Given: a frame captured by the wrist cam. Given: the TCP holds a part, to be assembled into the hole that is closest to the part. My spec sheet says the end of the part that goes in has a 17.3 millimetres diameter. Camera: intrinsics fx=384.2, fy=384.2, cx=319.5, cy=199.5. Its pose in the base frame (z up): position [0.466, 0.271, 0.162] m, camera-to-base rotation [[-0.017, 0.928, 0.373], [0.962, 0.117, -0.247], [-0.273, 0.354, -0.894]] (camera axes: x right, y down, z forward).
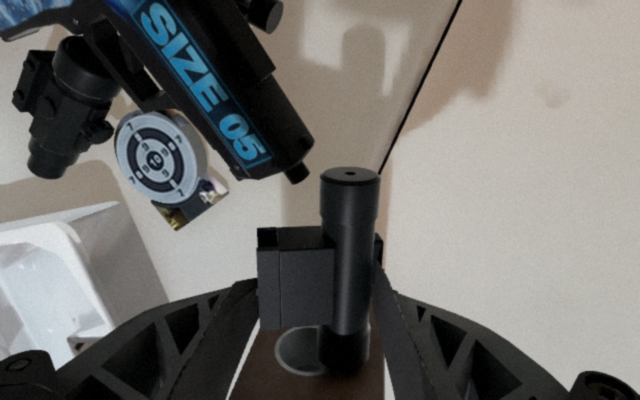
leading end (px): (342, 355)
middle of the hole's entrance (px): (309, 348)
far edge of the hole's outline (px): (311, 327)
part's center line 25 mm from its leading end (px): (345, 291)
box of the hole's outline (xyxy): [279, 327, 339, 371]
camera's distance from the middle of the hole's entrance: 14.5 cm
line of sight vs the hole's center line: 47°
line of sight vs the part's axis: 48°
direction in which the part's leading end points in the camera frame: [-0.01, 0.94, 0.34]
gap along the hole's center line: 1.4 mm
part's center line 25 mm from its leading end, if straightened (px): (345, 293)
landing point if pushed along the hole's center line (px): (342, 358)

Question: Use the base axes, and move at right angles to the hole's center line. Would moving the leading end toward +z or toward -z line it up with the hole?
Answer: -z

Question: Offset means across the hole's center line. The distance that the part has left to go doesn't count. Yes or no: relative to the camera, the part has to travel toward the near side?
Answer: No

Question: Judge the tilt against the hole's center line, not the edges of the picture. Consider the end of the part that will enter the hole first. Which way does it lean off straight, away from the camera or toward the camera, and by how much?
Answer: Toward the camera, 2°

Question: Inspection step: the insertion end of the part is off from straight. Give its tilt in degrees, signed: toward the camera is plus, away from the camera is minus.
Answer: 2°

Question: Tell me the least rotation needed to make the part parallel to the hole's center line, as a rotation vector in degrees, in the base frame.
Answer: [0, 2, -1]

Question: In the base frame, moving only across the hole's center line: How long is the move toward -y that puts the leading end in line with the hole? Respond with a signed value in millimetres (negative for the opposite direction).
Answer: 12.2

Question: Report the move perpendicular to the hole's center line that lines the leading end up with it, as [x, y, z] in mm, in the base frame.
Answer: [0.0, -12.2, -1.2]

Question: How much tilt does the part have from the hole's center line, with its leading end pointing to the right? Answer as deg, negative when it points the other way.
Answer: 0

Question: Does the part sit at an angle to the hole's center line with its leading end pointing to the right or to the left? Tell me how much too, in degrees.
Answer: 0°
